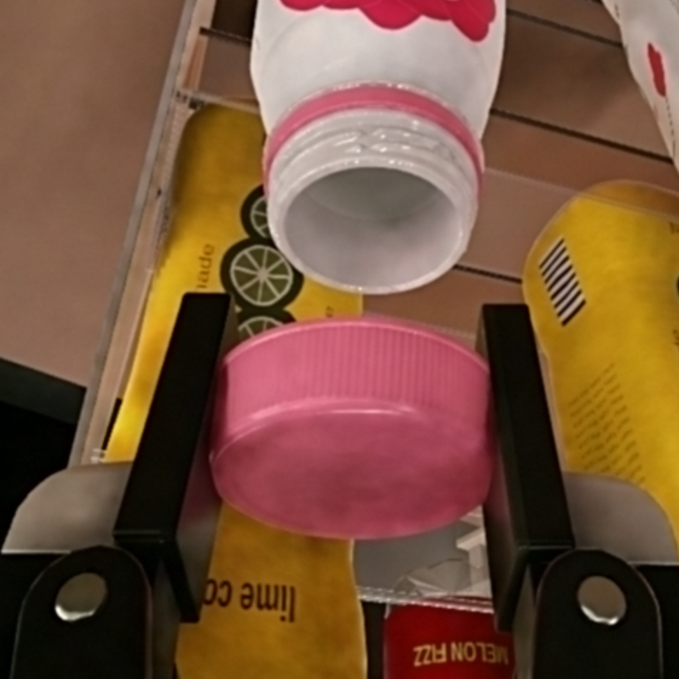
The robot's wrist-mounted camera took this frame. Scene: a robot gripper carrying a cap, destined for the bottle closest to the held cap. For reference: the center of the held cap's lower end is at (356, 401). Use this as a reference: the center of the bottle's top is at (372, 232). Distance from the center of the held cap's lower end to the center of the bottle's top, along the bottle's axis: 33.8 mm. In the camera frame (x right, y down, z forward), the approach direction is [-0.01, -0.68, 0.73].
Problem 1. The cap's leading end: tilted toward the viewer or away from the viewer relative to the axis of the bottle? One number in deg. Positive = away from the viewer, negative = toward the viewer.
-1
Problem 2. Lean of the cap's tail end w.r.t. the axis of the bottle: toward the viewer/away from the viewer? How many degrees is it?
Away, 1°
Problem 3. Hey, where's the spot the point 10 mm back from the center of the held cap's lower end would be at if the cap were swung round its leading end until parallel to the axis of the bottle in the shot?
(354, 468)
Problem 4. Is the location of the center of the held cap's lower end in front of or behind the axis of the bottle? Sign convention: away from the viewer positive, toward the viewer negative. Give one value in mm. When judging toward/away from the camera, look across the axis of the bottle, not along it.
-0.6
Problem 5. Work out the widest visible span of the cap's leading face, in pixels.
291 px
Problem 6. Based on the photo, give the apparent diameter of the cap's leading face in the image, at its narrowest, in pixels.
152 px
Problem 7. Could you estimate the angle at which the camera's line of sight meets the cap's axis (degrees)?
60°
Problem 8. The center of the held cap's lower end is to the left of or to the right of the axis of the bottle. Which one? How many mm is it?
Left, 1.8 mm
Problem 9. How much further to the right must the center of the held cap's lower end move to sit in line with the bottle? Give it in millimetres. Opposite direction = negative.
1.8
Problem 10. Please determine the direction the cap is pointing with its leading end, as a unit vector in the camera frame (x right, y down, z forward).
[0.00, -0.70, 0.72]
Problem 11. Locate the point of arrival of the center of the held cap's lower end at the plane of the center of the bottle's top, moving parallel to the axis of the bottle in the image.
(361, 230)
